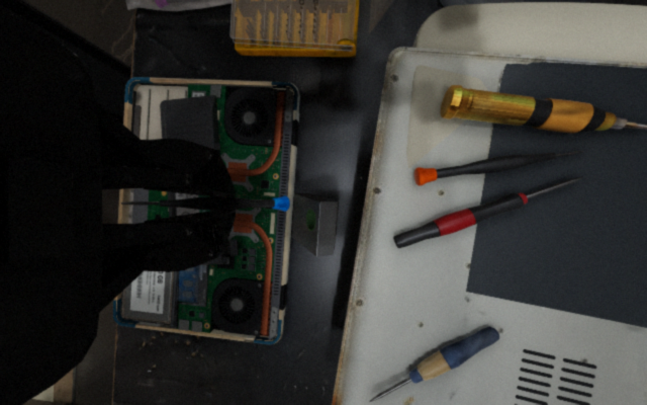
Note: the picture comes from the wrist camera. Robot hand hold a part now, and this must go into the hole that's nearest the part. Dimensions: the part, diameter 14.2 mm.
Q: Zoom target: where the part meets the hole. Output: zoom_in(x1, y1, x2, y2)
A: zoom_in(230, 170, 340, 280)
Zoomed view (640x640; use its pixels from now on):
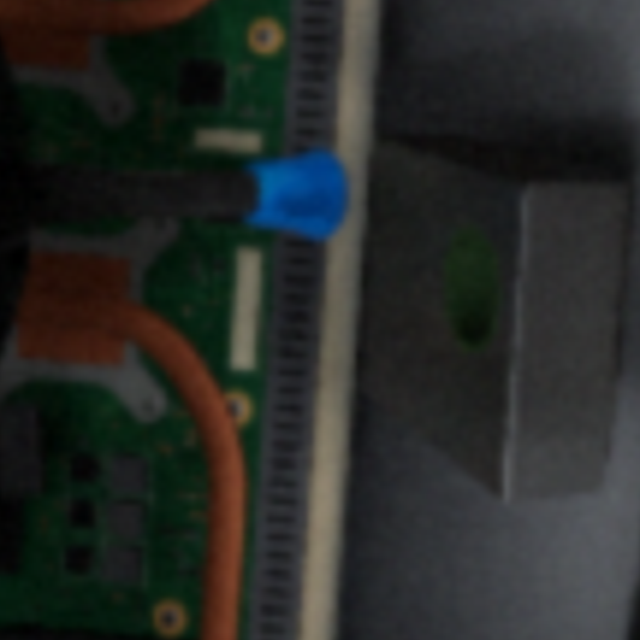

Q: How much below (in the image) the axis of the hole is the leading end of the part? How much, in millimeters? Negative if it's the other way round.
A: -16.6

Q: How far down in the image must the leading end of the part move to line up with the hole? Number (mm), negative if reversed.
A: 16.6

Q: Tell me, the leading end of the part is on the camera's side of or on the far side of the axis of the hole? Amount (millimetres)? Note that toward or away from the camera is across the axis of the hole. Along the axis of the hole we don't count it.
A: Can't tell exactly from this view: probably between 7.0 mm to the camera's side and 3.0 mm to the far side. A closer look or another angle would help.
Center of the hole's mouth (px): [470, 290]
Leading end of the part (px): [330, 194]
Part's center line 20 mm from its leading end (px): [210, 193]
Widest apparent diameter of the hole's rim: 111 px
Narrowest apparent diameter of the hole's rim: 49 px
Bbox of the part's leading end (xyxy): [311, 149, 351, 238]
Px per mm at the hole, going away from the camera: 2.7
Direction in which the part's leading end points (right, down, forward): [0.82, 0.00, 0.57]
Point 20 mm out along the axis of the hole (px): [358, 295]
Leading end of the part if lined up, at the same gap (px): [336, 297]
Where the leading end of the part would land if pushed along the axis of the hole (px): [464, 192]
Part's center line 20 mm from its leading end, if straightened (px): [206, 195]
